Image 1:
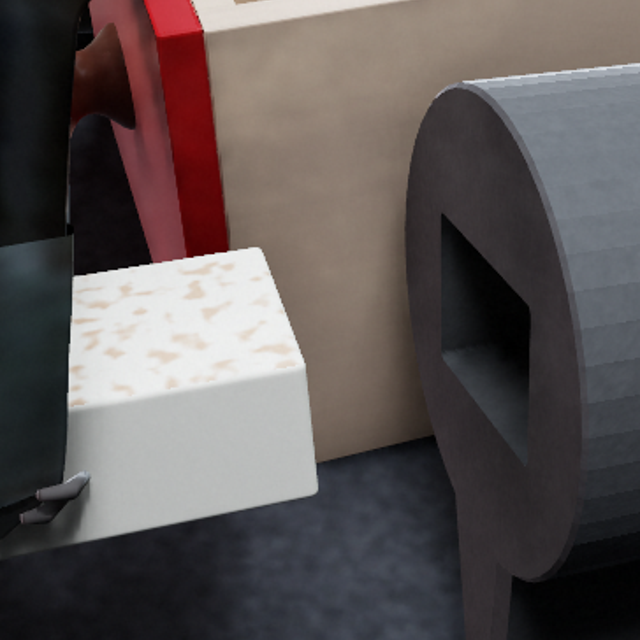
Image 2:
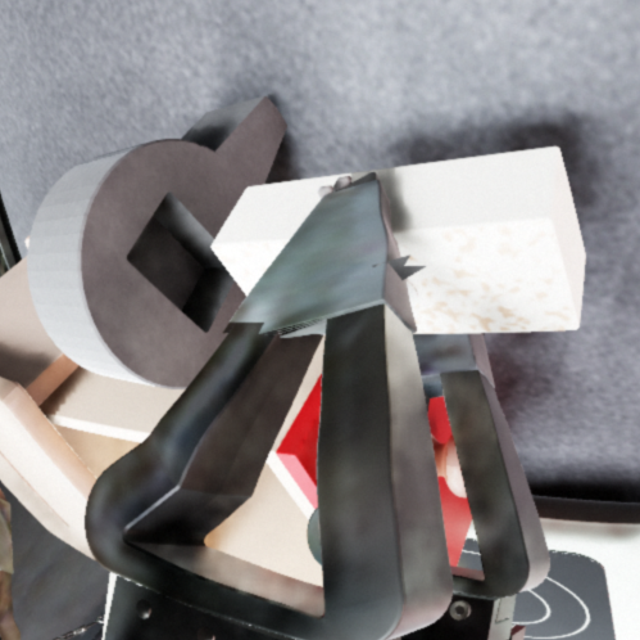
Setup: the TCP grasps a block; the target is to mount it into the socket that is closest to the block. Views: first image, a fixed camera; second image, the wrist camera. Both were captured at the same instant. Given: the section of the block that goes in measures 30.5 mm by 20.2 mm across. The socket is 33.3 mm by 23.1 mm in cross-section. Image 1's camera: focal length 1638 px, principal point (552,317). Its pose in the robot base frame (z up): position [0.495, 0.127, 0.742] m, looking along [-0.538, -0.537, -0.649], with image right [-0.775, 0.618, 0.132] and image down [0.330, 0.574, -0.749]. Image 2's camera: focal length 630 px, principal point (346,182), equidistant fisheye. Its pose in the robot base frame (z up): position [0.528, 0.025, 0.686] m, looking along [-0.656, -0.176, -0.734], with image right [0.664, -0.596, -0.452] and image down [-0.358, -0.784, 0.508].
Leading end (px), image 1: (289,366)
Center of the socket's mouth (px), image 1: (482,334)
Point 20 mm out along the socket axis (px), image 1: (337,358)
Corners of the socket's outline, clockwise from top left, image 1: (440,210), (530,308), (527,469), (441,357)
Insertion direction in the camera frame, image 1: [0.92, -0.15, 0.36]
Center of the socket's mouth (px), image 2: (187,263)
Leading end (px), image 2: (259,260)
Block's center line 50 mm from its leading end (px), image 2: (458,249)
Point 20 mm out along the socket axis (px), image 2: (239,261)
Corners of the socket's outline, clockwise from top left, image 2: (169,189), (241,267), (206,334), (125,258)
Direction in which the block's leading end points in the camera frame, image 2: [-0.86, 0.11, 0.50]
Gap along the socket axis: 26.3 mm
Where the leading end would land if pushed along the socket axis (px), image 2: (189,263)
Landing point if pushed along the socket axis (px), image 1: (481,335)
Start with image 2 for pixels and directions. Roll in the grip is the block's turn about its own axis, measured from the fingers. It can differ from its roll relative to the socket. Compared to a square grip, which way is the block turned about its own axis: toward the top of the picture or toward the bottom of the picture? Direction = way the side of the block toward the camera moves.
Up
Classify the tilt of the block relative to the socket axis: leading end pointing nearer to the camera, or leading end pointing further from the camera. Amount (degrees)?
Nearer, 6°
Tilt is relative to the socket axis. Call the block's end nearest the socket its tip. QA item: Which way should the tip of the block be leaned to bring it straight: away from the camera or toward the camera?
The tip should be leaned 6° away from the camera.
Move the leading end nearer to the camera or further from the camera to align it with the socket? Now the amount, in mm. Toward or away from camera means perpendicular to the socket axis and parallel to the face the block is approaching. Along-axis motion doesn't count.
Nearer, 0.6 mm
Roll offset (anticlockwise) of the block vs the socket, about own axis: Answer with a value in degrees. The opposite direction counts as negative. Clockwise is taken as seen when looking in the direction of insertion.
-5
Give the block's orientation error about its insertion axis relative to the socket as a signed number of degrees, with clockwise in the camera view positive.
5°
